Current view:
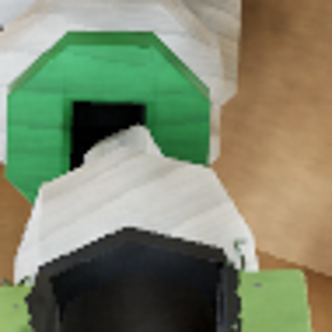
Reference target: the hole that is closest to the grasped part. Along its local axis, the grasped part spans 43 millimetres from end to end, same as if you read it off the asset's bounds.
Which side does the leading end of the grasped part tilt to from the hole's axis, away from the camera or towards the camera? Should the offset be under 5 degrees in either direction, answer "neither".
Towards

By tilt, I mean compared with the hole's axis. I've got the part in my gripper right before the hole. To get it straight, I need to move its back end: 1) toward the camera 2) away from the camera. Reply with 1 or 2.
1

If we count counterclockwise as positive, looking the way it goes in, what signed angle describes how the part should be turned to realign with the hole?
-30°

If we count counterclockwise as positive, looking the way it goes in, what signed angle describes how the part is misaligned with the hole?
30°

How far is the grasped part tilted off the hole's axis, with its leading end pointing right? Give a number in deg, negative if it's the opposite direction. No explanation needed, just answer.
0

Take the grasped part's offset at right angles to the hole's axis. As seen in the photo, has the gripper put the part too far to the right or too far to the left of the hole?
It has put it too far to the right.

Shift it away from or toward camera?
Away

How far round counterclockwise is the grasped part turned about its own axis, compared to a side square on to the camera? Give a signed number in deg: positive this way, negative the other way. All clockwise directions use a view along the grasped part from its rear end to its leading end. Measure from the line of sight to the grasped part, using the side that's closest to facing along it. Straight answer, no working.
25
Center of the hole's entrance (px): [108, 141]
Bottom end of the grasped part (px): [129, 149]
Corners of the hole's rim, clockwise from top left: [67, 101], [151, 102], [148, 181], [64, 179]
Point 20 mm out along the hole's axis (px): [110, 231]
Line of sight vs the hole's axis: 28 degrees
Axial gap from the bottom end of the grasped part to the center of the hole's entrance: 3.6 mm
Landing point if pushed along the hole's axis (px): [128, 134]
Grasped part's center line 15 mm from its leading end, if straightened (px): [132, 216]
